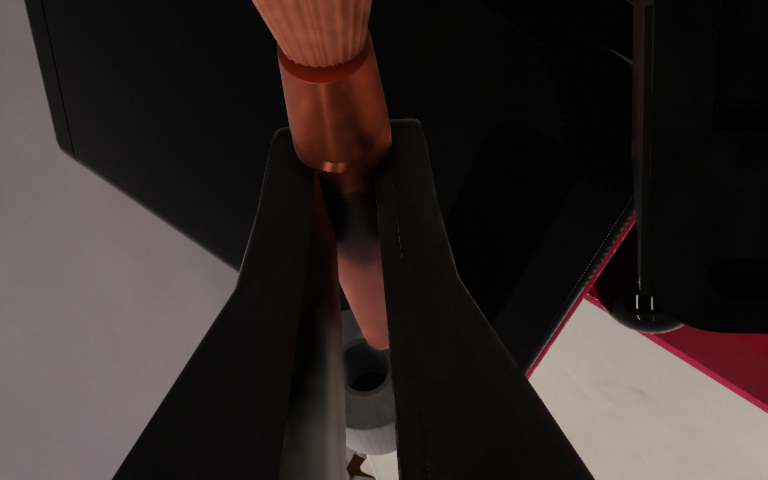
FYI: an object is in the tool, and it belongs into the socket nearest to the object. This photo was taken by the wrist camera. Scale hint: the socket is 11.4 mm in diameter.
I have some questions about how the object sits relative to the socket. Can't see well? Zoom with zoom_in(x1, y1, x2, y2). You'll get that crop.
zoom_in(290, 230, 500, 440)
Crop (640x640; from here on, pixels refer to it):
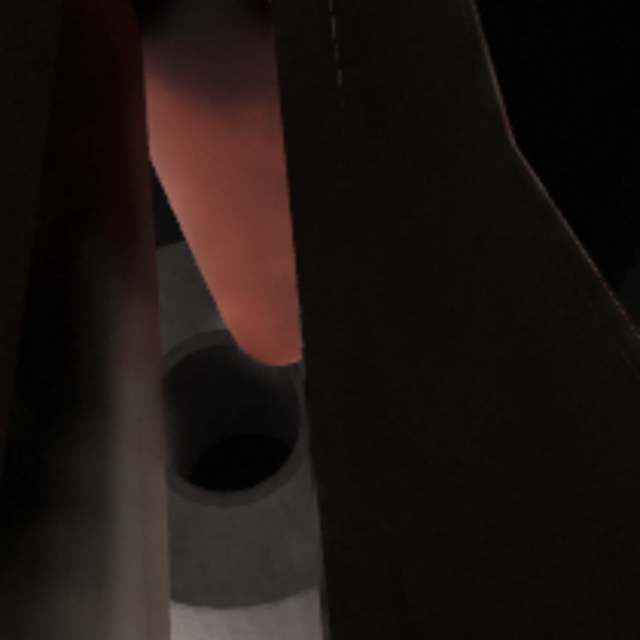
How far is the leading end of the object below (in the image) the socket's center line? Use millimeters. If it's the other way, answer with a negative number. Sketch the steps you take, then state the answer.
Leading end at (280, 325), socket at (226, 417)
Gap along the axis ≈ 27.7 mm
Pushed straight in, it lands at (294, 408)
Its miss has a component of 7.8 px toward the top of the picture
Scale that way ≈ 13.04 px/mm
Offset = 7.8 / 13.04 = 0.6 mm
Final answer: -0.6
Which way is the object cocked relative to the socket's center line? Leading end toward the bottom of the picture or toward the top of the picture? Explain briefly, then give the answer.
Leading end at (280, 325)
30 mm back along its center line: (247, 152)
If it were straight, that would be at (258, 199)
The difference has a component of 47.8 px toward the top of the picture
At about 17.48 px/mm, that's 47.8 / 17.48 = 2.7 mm
Its rear end leans asin(2.7 / 30) = 5° that way, so its leading end points toward the bottom of the picture
Final answer: down
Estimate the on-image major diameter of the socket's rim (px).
150
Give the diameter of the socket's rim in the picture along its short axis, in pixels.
147
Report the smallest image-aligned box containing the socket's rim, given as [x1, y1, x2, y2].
[151, 344, 300, 491]
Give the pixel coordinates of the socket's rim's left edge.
(151, 417)
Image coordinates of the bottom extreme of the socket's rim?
(225, 492)
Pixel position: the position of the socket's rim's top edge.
(226, 343)
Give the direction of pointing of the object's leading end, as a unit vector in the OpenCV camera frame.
[0.06, 0.42, 0.90]
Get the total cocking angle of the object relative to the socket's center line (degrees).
5
